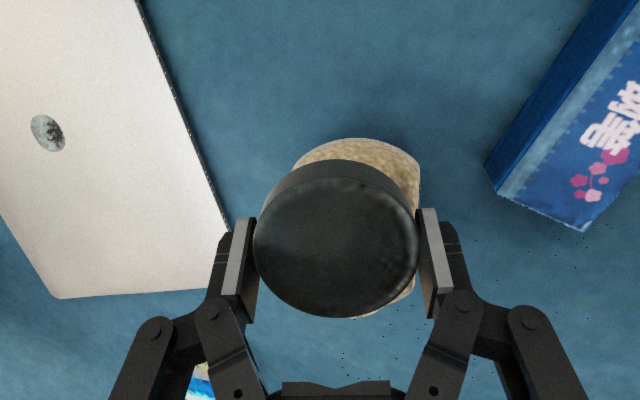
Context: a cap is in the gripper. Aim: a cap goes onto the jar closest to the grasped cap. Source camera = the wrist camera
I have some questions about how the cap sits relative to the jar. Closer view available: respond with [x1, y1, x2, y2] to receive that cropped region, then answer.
[180, 10, 520, 350]
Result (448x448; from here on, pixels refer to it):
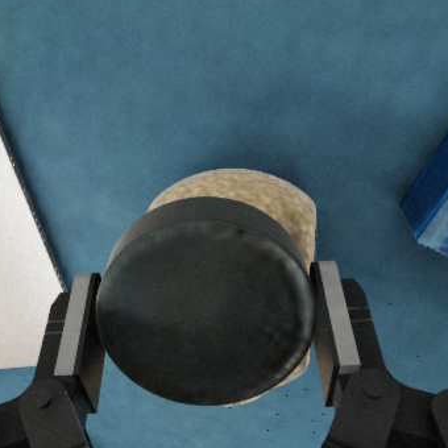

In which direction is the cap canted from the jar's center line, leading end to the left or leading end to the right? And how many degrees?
left, 11°

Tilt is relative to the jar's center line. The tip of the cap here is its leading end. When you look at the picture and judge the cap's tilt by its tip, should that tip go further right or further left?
The tip should go further right.

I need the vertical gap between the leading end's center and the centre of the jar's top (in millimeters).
7.5 mm

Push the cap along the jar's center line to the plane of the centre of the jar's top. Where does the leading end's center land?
(210, 279)

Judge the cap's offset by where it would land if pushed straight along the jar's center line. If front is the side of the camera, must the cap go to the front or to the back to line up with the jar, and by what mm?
To the back, 28.0 mm.

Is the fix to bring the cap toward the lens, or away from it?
Away from the lens, 28.0 mm.

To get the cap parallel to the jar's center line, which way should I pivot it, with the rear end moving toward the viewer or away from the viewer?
away

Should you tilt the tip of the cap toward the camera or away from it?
toward

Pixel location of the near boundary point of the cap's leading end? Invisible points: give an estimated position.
(236, 199)

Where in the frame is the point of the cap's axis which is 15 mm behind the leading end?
(205, 316)

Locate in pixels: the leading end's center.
(205, 290)

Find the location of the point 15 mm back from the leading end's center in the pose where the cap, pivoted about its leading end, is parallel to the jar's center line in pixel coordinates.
(195, 315)

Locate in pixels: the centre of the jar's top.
(209, 348)

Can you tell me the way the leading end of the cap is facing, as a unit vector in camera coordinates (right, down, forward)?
[0.05, -0.45, 0.89]
